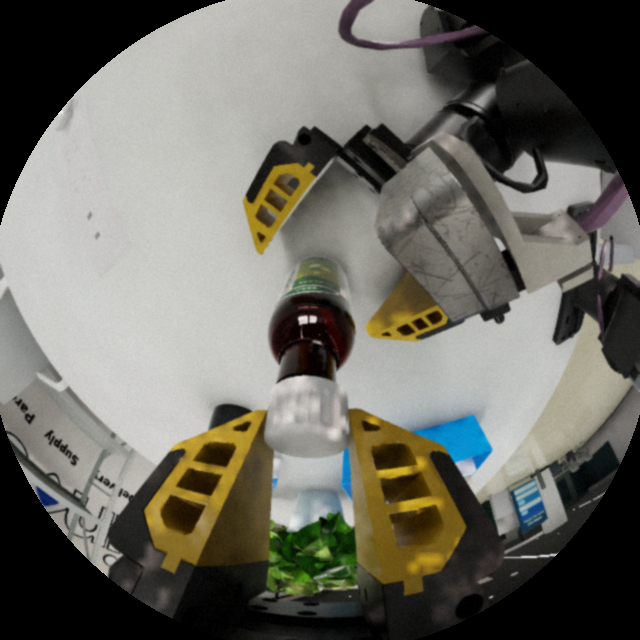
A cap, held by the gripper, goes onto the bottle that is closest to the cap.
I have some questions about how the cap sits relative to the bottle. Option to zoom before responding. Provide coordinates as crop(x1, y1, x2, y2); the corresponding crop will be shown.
crop(210, 320, 370, 480)
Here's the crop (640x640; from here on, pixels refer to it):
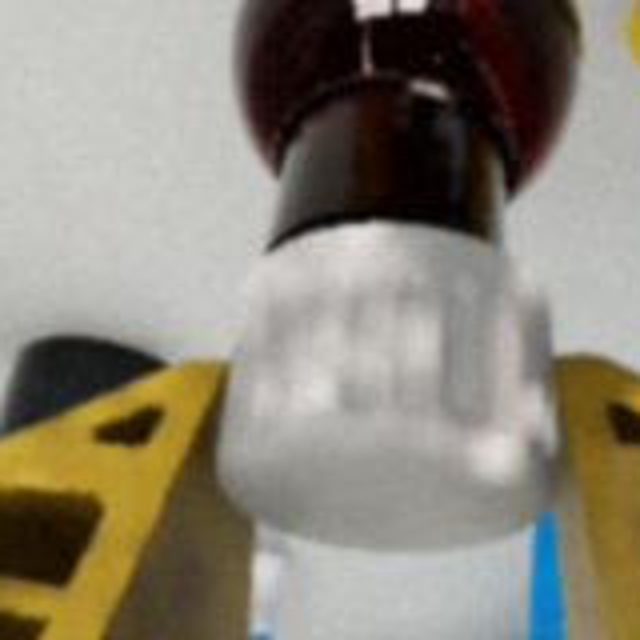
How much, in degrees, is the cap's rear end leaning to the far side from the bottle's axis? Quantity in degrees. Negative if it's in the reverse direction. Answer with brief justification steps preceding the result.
Leading end at (396, 316)
20 mm back along its center line: (385, 508)
If it were straight, that would be at (381, 499)
The difference has a component of 9.2 px to the far side
At about 5.01 px/mm, that's 9.2 / 5.01 = 1.8 mm
Its rear end leans asin(1.8 / 20) = 5° that way, so its leading end points to the near side
So: 5
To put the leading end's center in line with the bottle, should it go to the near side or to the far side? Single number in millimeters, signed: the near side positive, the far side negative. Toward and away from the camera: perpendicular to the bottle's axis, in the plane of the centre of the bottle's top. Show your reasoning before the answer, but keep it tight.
Leading end at (396, 316), bottle at (381, 295)
Gap along the axis ≈ 4.8 mm
Pushed straight on, it lands at (399, 278)
Its miss has a component of 18.6 px to the near side
Scale that way ≈ 6.19 px/mm
Offset = 18.6 / 6.19 = 3.0 mm
So: -3.0
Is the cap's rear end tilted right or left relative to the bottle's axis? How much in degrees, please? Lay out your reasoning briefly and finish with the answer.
Leading end at (396, 316)
20 mm back along its center line: (385, 508)
If it were straight, that would be at (381, 499)
The difference has a component of 4.6 px right
At about 12.02 px/mm, that's 4.6 / 12.02 = 0.4 mm
Its rear end leans asin(0.4 / 20) = 1° that way, so its leading end points left
So: 1° right
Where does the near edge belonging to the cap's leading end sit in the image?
(407, 222)
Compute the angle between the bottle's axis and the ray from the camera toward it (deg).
51
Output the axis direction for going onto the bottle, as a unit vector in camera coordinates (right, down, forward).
[0.03, -0.54, 0.84]
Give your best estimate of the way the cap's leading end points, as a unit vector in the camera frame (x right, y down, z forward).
[0.02, -0.61, 0.79]
